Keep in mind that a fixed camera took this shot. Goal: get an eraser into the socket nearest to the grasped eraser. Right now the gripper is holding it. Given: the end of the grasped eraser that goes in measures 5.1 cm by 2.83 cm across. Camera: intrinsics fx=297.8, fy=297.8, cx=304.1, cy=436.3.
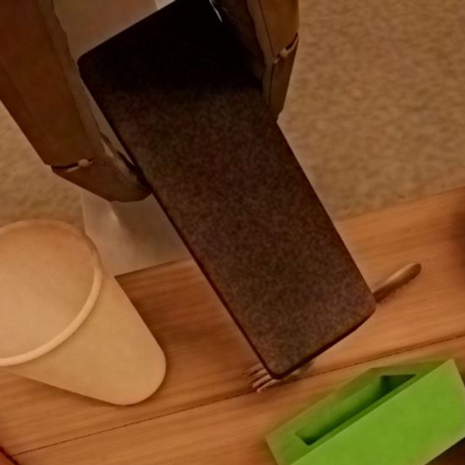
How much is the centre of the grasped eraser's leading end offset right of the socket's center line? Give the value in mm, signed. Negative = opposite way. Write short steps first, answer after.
Leading end at [322, 351], socket at [350, 406]
Gap along the axis ≈ 27.5 mm
Pushed straight in, it lands at [352, 404]
Its miss has a component of 2.6 px right
Scale that way ≈ 2.21 px/mm
Offset = 2.6 / 2.21 = 1.2 mm
So: +1.2
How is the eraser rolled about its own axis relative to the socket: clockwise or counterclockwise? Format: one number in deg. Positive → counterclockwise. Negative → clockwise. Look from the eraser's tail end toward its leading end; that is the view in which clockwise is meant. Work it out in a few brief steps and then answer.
Across its leading end, its midline runs from [276, 380] to [368, 322]
Matched to the socket, that would run from [277, 380] to [366, 323]
So it's rolled about 4° clockwise
So: -4
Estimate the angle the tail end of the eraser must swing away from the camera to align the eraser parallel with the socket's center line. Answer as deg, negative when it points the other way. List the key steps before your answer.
If it were straight, the eraser would be seen about 87° from end-on
It's seen about 94° from end-on
Its tail end leans 94 - 87 = 7° away from the camera, so its leading end points toward the camera
So: -7
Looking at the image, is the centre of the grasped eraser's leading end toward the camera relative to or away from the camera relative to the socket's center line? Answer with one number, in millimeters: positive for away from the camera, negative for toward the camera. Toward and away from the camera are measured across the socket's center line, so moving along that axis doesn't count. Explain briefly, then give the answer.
Leading end at [322, 351], socket at [350, 406]
Gap along the axis ≈ 27.5 mm
Pushed straight in, it lands at [352, 404]
Its miss has a component of 0.8 px away from the camera
Scale that way ≈ 0.55 px/mm
Offset = 0.8 / 0.55 = 1.5 mm
So: +1.5
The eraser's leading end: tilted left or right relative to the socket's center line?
Right
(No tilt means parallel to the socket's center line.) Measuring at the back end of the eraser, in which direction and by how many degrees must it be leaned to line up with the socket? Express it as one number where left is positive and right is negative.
-2°
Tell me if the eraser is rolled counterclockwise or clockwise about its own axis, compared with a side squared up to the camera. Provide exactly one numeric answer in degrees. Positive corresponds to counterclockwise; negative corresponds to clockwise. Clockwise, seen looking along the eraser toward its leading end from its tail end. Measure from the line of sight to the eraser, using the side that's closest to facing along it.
+13
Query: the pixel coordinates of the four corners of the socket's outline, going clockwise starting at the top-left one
[293, 433], [382, 375], [418, 373], [308, 446]
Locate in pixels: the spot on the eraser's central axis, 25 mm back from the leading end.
[291, 300]
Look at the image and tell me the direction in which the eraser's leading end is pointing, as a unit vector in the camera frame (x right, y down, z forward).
[0.54, 0.83, 0.14]
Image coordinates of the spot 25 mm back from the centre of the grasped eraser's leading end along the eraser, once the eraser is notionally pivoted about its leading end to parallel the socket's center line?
[293, 297]
